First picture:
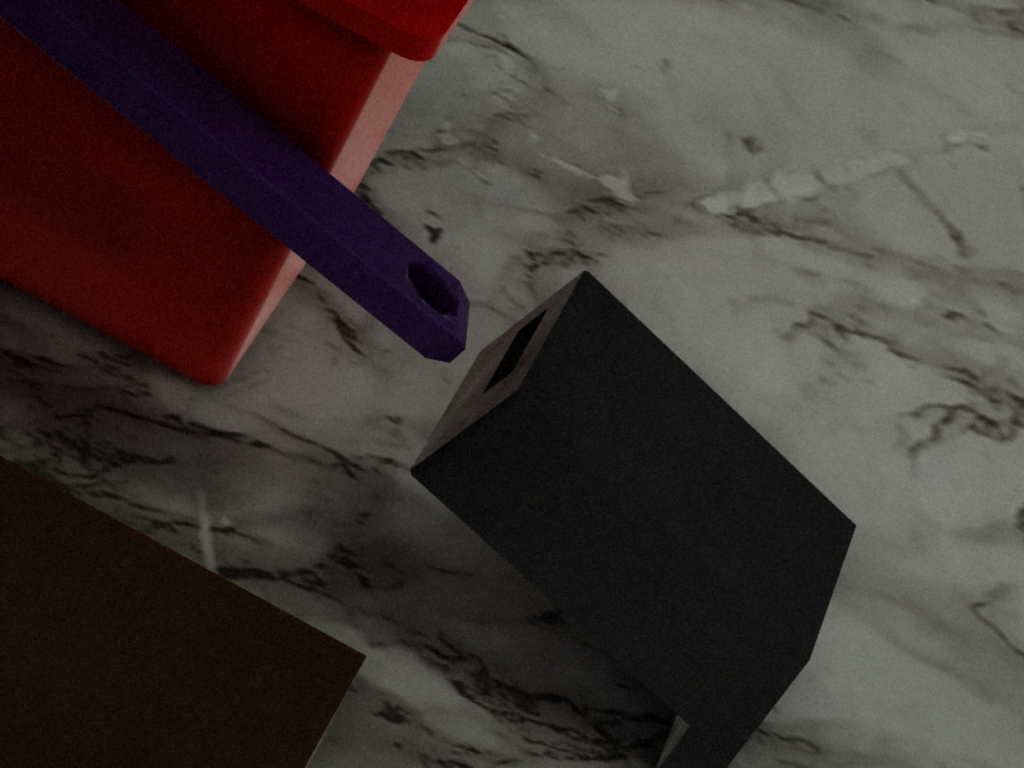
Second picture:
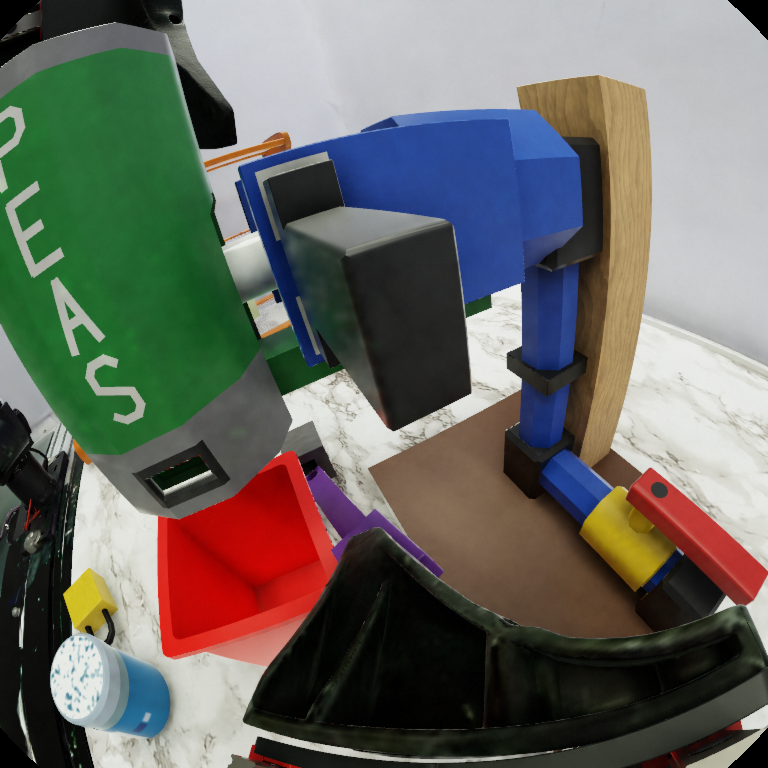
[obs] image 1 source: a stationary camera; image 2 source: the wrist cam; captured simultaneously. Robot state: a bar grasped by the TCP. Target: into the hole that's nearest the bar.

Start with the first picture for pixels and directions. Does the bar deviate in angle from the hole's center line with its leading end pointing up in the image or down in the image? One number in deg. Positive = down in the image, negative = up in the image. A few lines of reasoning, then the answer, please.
Leading end at (460, 333)
50 mm back along its center line: (195, 117)
If it were straight, that would be at (205, 97)
The difference has a component of 20.8 px down in the image
At about 7.15 px/mm, that's 20.8 / 7.15 = 2.9 mm
Its tail end leans asin(2.9 / 50) = 3° that way, so its leading end points up in the image
Answer: -3

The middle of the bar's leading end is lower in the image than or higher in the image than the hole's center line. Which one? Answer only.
Lower

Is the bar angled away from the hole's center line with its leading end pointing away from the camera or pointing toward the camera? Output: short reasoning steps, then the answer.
If it were straight, the bar would be seen about 80° from end-on
It's seen about 71° from end-on
Its tail end leans 80 - 71 = 9° toward the camera, so its leading end points away from the camera
Answer: Away

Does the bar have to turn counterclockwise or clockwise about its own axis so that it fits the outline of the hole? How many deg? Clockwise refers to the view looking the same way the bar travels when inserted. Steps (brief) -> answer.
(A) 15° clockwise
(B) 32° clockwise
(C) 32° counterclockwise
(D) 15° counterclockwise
Across its leading end, its midline runs from (449, 342) to (471, 323)
Matched to the hole, that would run from (450, 340) to (470, 326)
So it's rolled about 15° counterclockwise
Answer: A
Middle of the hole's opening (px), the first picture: (515, 350)
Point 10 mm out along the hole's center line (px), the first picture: (466, 305)
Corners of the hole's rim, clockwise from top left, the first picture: (518, 330), (548, 307), (512, 371), (481, 395)
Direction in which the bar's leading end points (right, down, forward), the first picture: [0.72, 0.59, 0.36]
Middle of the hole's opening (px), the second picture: (305, 468)
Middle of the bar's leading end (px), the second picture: (311, 474)
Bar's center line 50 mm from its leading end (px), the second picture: (334, 502)
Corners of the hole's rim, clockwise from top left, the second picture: (292, 468), (314, 458), (318, 467), (297, 477)
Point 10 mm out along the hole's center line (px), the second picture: (307, 474)
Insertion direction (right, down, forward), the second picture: [-0.31, -0.19, 0.93]
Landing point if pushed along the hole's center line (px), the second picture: (310, 469)
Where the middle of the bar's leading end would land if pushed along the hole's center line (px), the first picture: (498, 368)

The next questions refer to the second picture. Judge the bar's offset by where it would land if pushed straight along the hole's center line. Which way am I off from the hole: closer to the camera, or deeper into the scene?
Deeper into the scene.

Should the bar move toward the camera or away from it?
toward
